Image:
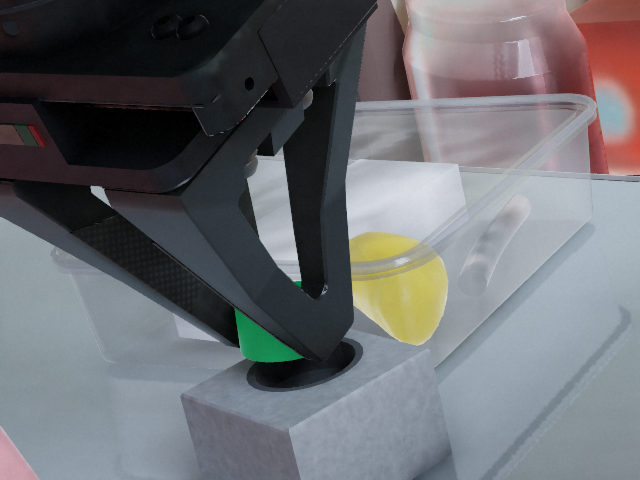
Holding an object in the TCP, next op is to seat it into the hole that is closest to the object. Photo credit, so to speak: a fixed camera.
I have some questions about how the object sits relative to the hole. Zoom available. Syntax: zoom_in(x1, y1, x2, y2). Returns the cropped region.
zoom_in(190, 270, 390, 470)
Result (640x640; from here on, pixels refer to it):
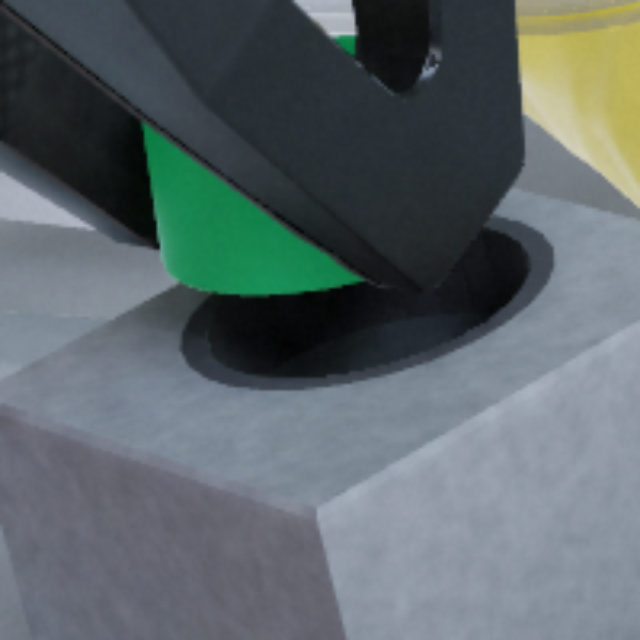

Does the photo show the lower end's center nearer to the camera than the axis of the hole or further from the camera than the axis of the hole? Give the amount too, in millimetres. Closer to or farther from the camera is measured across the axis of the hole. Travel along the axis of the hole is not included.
further, 3.6 mm

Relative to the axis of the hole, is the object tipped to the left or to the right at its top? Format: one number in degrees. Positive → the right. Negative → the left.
6

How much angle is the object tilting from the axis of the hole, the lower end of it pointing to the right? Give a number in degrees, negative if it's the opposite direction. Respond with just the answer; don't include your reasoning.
-6

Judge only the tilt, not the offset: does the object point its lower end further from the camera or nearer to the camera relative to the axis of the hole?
nearer

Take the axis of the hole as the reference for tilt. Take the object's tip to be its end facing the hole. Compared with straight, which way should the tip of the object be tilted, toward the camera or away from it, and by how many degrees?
Away from the camera, 4°

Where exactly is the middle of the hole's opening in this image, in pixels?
(367, 299)

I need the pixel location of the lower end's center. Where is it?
(312, 242)

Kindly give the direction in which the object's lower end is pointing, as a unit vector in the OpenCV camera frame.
[0.12, 0.96, 0.27]

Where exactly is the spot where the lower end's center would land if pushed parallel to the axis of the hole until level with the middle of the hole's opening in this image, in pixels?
(324, 289)
